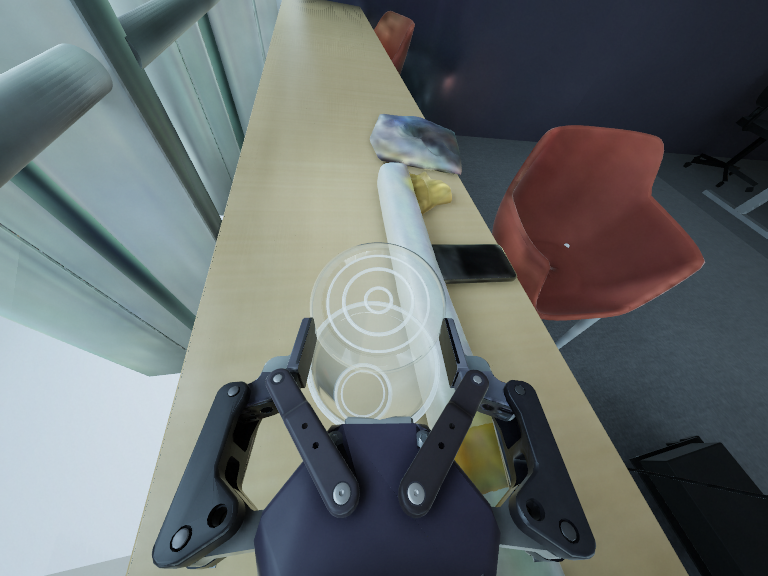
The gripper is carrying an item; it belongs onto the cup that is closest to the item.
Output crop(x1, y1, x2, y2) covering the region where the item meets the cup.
crop(260, 170, 610, 520)
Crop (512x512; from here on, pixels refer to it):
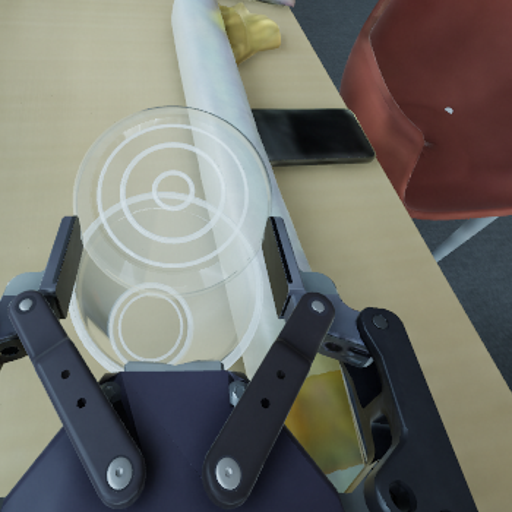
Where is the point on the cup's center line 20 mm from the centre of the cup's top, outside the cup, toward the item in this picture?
[174, 259]
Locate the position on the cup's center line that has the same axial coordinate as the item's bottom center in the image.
[173, 263]
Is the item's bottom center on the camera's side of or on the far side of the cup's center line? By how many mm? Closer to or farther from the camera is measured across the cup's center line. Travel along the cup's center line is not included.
33.7 mm to the far side
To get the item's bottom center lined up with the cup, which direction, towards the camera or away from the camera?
towards
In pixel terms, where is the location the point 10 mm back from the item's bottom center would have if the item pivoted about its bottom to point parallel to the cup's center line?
[175, 184]
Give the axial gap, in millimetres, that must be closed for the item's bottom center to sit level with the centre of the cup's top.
14.8 mm
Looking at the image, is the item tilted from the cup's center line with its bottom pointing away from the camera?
yes
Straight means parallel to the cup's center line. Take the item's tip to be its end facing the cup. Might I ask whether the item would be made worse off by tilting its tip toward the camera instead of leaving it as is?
No
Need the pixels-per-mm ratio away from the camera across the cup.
2.1
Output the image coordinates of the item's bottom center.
[173, 195]
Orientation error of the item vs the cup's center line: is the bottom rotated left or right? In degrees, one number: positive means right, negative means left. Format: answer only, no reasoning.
3
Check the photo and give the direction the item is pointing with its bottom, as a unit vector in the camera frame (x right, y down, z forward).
[-0.03, 0.37, 0.93]
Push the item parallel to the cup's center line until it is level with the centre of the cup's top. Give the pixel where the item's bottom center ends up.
[169, 209]
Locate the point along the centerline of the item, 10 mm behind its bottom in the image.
[173, 188]
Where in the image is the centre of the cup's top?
[169, 274]
